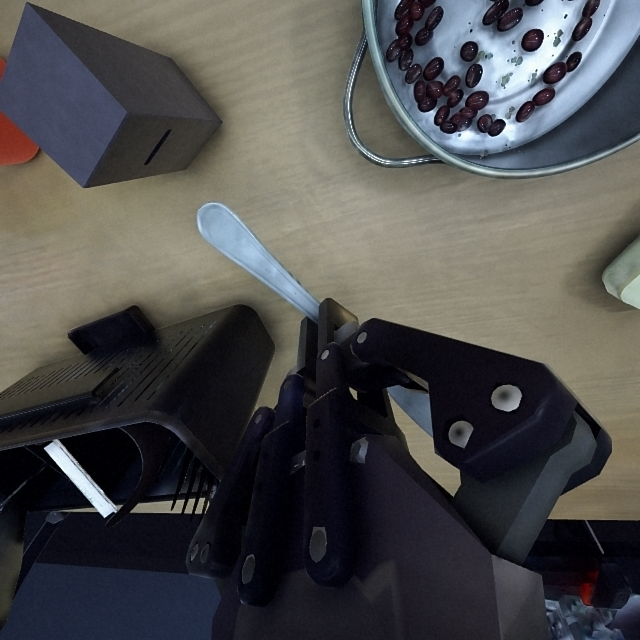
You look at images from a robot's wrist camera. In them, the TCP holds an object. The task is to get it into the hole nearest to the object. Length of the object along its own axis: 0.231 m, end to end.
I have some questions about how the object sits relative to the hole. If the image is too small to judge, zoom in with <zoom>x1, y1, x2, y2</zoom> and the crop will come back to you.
<zoom>40, 40, 290, 290</zoom>
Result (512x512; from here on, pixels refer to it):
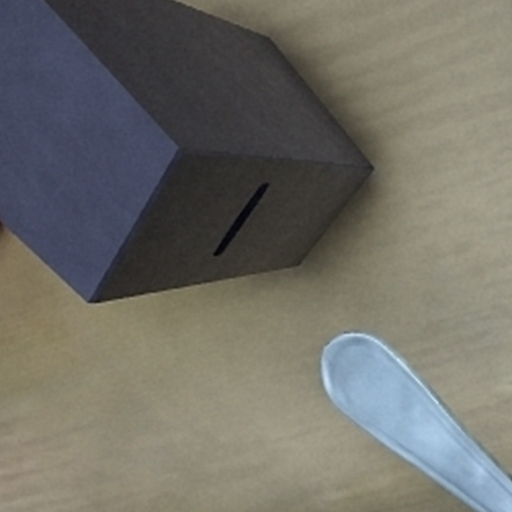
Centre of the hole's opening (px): (240, 220)
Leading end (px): (327, 346)
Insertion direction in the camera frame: [-0.63, -0.70, -0.33]
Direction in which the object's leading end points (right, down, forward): [-0.73, -0.65, -0.20]
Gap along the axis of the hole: 30.1 mm
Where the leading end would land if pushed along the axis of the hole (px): (214, 225)
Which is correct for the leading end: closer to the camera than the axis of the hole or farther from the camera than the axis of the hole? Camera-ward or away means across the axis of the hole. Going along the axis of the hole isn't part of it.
Closer
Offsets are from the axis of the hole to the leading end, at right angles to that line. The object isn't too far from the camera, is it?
No, it isn't.
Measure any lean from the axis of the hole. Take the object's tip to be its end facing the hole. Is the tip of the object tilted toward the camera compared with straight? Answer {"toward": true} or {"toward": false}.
{"toward": false}
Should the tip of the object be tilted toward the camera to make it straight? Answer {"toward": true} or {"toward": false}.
{"toward": true}
